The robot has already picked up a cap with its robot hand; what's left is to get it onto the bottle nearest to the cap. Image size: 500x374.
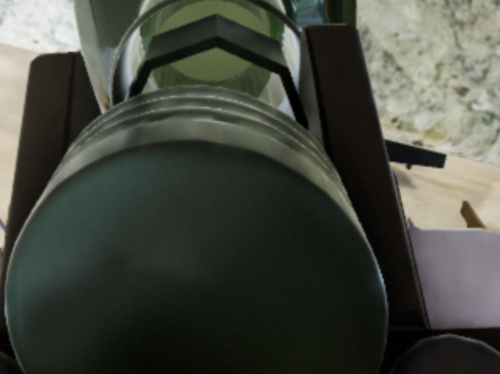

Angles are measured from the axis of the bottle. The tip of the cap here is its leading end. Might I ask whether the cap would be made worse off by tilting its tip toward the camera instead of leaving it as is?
No
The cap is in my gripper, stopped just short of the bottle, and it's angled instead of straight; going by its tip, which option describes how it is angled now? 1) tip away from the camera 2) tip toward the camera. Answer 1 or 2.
1
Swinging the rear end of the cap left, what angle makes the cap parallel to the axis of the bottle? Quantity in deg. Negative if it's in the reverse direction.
-0.4
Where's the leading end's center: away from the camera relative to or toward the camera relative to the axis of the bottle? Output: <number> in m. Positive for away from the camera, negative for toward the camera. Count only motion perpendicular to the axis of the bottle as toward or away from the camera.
0.0026
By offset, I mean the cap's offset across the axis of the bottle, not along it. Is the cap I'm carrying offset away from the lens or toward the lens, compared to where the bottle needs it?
It's offset away from the lens.
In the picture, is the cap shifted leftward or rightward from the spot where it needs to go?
It's shifted leftward.
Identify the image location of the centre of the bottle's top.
(211, 131)
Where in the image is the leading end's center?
(195, 225)
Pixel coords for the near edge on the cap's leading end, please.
(197, 82)
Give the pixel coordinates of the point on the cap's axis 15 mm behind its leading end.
(189, 310)
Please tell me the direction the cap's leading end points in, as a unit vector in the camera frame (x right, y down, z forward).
[0.12, -0.23, 0.97]
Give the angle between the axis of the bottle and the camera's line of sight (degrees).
22.2 degrees
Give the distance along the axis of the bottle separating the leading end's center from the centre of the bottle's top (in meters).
0.0197 m
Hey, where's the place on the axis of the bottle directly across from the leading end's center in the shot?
(212, 203)
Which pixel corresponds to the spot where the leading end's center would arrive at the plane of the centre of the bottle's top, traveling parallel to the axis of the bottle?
(198, 149)
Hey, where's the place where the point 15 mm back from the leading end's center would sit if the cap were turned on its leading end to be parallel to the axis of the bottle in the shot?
(191, 317)
